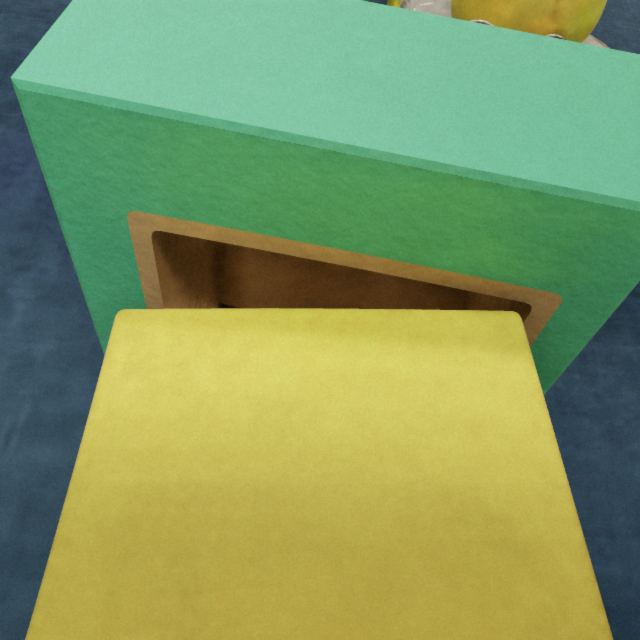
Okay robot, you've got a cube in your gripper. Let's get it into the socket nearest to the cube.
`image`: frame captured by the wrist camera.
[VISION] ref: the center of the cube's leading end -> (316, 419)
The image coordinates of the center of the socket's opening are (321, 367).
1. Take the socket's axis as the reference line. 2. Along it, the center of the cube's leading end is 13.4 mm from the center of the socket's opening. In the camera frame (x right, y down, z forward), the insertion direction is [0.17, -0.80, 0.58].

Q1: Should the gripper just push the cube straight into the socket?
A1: Not yet. Swing the cube's tail end 9° to the left and 7° away from the viewer, pivoting on its leading end. Roll it 6° clockwise, as seen from its tail end. Shift the cube 1.2 mm to the left and 0.7 mm away from the viewer. Then slide it straight in.
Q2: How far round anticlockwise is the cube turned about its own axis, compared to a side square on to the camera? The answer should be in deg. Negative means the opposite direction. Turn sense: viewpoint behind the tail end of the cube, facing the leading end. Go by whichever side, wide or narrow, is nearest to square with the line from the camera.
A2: -1
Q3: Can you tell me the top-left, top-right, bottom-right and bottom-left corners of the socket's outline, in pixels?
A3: (149, 226), (536, 304), (434, 460), (180, 409)
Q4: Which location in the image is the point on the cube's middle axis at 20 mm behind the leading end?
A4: (316, 507)
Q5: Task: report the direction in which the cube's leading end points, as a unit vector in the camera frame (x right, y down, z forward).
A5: [-0.01, -0.74, 0.67]
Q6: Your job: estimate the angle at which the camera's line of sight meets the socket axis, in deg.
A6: 59°
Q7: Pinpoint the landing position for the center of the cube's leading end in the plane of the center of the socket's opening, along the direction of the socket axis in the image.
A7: (326, 367)
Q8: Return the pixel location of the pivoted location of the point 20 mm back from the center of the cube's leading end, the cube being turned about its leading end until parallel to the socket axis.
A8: (299, 510)
